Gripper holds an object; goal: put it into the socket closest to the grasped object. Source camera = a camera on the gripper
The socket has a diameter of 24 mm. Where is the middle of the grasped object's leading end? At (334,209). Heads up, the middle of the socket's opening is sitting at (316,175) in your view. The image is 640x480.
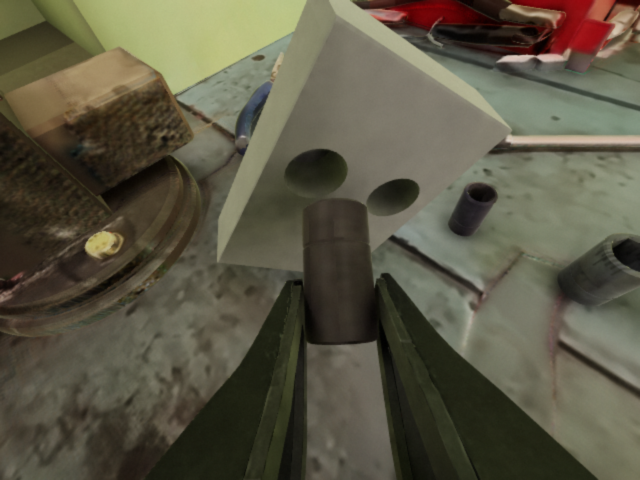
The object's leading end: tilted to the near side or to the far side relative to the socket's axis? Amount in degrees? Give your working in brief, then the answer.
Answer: If it were straight, the object would be seen about 51° from end-on
It's seen about 70° from end-on
Its rear end leans 70 - 51 = 19° to the far side, so its leading end points to the near side
Final answer: near side, 19°
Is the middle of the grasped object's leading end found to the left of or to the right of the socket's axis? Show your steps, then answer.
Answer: Leading end at (334,209), socket at (316,175)
Gap along the axis ≈ 17.7 mm
Pushed straight in, it lands at (324,173)
Its miss has a component of 8.8 px right
Scale that way ≈ 2.67 px/mm
Offset = 8.8 / 2.67 = 3.3 mm
Final answer: right
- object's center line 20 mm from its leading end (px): (337,267)
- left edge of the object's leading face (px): (301,212)
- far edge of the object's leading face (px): (337,219)
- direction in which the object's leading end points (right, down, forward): [-0.04, -0.97, 0.25]
